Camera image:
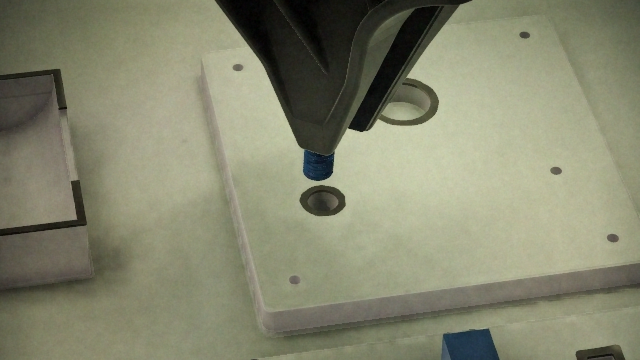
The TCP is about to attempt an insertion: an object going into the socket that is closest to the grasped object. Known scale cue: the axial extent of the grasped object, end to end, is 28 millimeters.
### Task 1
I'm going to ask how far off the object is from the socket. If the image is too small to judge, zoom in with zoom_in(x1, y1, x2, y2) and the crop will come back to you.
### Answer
zoom_in(220, 110, 370, 260)
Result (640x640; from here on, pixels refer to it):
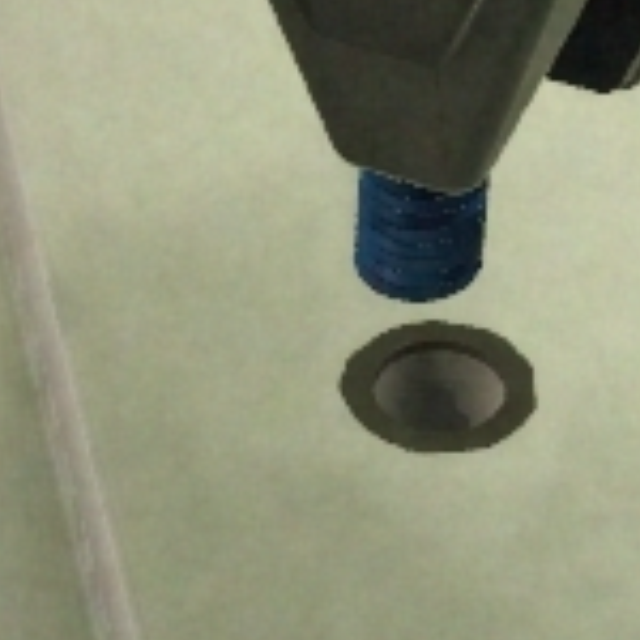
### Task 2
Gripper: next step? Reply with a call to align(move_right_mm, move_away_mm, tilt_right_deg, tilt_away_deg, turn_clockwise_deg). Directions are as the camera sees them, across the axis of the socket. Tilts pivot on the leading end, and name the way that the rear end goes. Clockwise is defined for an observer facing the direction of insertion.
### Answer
align(1.7, 6.9, -2, 0, 0)
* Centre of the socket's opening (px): (439, 386)
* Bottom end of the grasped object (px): (418, 263)
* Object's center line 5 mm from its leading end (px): (422, 206)
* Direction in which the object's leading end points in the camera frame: [-0.05, 0.72, 0.69]
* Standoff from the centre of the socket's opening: 18 mm
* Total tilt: 2°
